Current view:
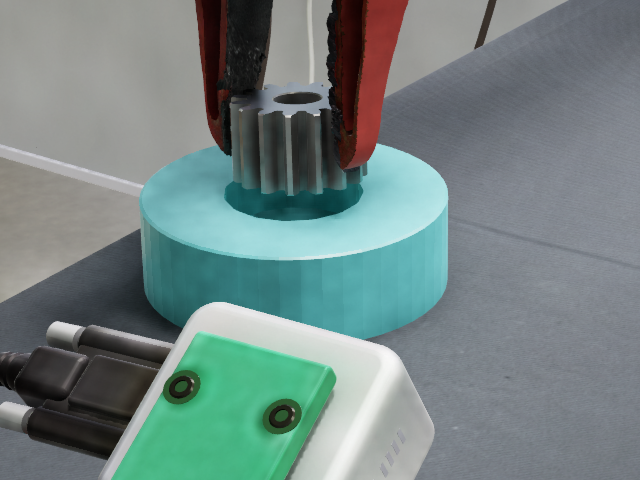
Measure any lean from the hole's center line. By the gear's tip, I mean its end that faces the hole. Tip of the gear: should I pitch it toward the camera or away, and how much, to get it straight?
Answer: Away, 7°
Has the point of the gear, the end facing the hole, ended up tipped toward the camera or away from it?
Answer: Toward the camera
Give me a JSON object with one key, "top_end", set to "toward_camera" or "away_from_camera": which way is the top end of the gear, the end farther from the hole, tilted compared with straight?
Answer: {"top_end": "away_from_camera"}
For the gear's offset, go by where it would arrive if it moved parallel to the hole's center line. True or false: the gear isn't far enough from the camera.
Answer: True
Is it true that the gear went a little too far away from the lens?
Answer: No
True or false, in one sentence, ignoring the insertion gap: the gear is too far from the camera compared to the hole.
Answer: False, it is not too far from the camera.
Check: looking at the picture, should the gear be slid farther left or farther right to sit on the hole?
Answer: Farther left
